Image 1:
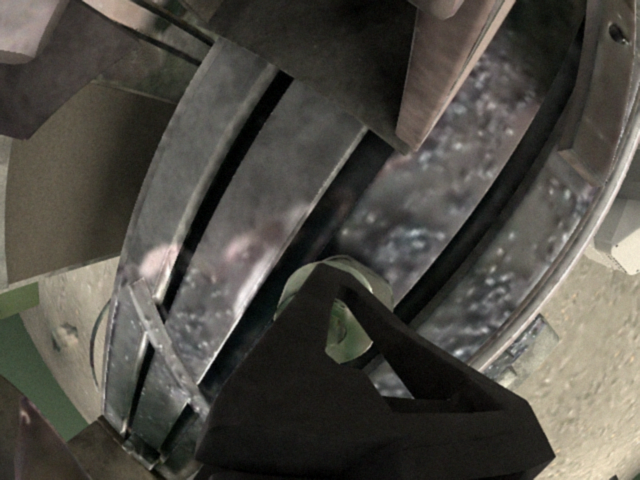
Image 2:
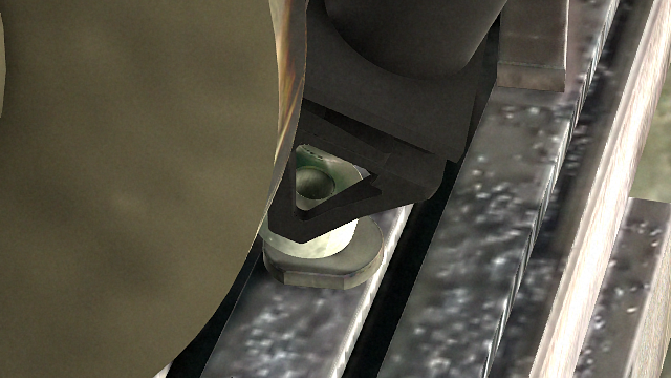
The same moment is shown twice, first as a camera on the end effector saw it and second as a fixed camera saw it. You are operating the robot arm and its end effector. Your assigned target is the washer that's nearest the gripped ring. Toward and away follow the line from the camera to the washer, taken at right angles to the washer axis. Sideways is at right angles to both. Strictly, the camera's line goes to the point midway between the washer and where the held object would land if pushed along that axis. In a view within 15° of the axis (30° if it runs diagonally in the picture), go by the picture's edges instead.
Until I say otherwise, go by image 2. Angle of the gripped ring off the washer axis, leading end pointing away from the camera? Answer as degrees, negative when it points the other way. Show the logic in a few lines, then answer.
Leading end at (302, 219)
20 mm back along its center line: (312, 183)
If it were straight, that would be at (300, 177)
The difference has a component of 5.4 px closer to the camera
At about 1.62 px/mm, that's 5.4 / 1.62 = 3.3 mm
Its rear end leans asin(3.3 / 20) = 9° that way, so its leading end points farther from the camera
Answer: 9
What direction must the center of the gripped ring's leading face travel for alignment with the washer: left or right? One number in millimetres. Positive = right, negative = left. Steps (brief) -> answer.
Leading end at (302, 219), washer at (323, 240)
Gap along the axis ≈ 8.5 mm
Pushed straight on, it lands at (303, 236)
Its miss has a component of 19.6 px left
Scale that way ≈ 2.62 px/mm
Offset = 19.6 / 2.62 = 7.5 mm
Answer: 7.5
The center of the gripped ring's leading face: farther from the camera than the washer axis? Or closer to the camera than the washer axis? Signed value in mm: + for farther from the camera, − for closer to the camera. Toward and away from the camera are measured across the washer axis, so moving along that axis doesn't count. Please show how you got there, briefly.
Image 2: leading end at (302, 219), washer at (323, 240)
Image 1: leading end at (327, 300), washer at (344, 304)
Let g be the gap along the axis, d the offset away from image 2's camera, and s the offset to the right in image 2
s ≈ -7.5 mm
In image 2 it looks 8.5 mm out along the axis: 0.78 g + 0.62 d = 8.5
In image 1 it looks 1.3 mm out along the axis: 0.43 g - 0.9 d - 0.06 s = 1.3
Solving: g = 8.4 mm, d = 3.1 mm
Answer: 3.1
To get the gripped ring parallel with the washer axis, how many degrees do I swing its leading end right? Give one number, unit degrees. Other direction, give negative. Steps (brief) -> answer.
Leading end at (302, 219)
20 mm back along its center line: (312, 183)
If it were straight, that would be at (300, 177)
The difference has a component of 11.7 px right
At about 2.67 px/mm, that's 11.7 / 2.67 = 4.4 mm
Its rear end leans asin(4.4 / 20) = 13° that way, so its leading end points left
Answer: 13
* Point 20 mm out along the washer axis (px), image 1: (336, 323)
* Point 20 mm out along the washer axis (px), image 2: (321, 199)
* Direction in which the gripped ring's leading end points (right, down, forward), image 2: [-0.19, 0.67, 0.71]
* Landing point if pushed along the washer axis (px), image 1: (332, 293)
